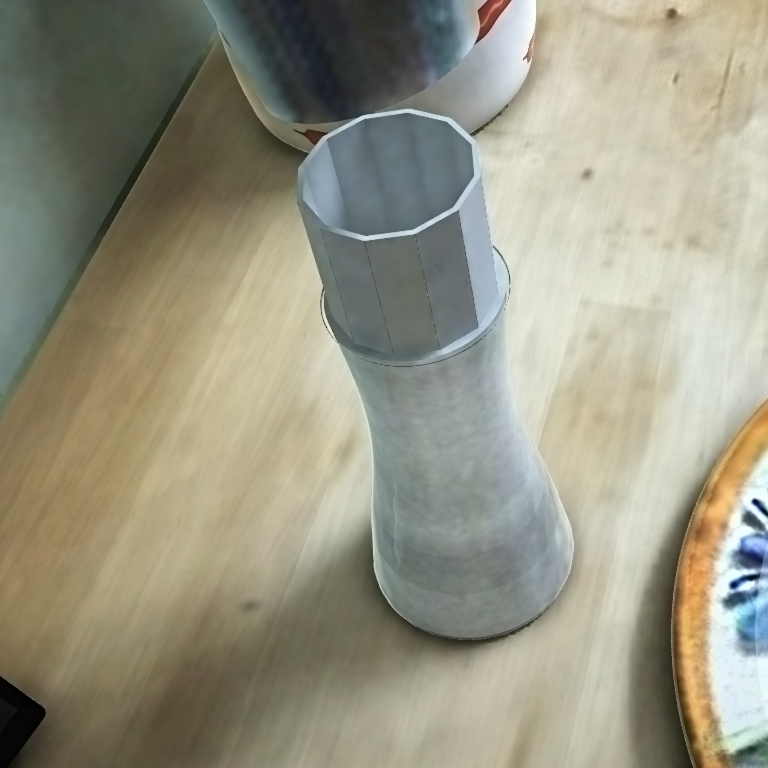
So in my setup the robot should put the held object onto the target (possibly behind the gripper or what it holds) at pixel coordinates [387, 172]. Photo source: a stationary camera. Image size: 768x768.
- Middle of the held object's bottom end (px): (369, 58)
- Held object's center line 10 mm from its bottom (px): (352, 15)
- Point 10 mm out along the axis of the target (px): (379, 138)
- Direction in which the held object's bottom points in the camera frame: [0.33, 0.72, 0.61]
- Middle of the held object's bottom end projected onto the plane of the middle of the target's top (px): (392, 162)
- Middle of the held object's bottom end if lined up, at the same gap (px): (363, 68)
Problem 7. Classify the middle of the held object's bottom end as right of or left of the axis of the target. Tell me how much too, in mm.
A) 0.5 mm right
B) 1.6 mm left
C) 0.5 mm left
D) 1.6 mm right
D
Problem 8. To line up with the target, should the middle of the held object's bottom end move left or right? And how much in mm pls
1.6 mm left
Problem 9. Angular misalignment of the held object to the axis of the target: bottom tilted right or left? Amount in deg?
7.8 degrees right
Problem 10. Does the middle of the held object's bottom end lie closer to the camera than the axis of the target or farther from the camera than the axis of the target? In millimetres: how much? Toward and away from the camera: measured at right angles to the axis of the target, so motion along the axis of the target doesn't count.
2.7 mm farther
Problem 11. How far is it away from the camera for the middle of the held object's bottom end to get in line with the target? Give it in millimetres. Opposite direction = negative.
-2.7
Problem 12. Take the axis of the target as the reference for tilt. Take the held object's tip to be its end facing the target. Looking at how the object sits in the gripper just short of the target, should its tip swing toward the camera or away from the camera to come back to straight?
Its tip should swing 12.2° away from the camera.
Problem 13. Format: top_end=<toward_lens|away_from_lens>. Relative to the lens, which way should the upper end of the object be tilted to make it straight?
top_end=toward_lens
